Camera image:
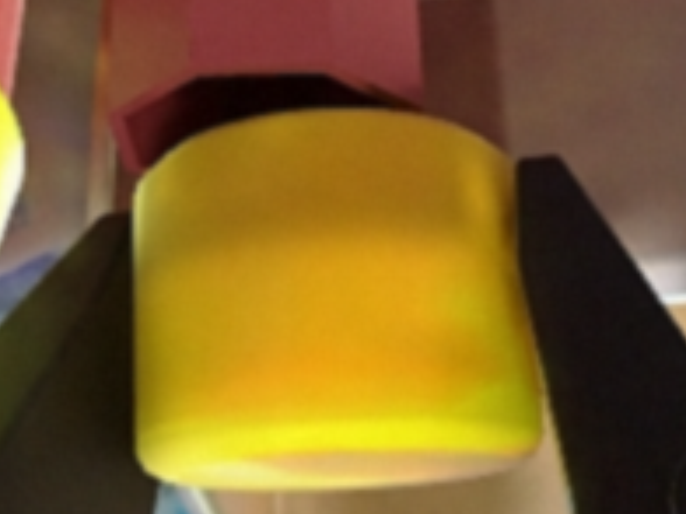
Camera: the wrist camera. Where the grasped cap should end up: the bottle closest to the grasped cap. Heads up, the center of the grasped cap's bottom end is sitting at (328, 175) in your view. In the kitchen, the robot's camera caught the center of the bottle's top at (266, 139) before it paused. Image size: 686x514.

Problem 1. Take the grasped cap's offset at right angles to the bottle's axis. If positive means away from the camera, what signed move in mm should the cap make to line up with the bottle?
-2.6 mm
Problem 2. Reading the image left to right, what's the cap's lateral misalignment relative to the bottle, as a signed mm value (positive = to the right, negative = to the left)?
+5.4 mm
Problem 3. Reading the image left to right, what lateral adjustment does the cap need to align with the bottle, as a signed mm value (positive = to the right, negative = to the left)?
-5.4 mm
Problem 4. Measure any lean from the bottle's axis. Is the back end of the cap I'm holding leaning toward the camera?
No.
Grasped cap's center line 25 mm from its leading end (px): (340, 456)
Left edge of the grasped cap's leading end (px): (142, 182)
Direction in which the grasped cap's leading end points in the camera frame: [-0.05, -0.96, 0.28]
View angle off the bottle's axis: 64°
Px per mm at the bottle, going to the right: 11.4
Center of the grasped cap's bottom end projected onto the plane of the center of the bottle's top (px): (327, 151)
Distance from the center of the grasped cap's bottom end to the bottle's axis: 6.0 mm
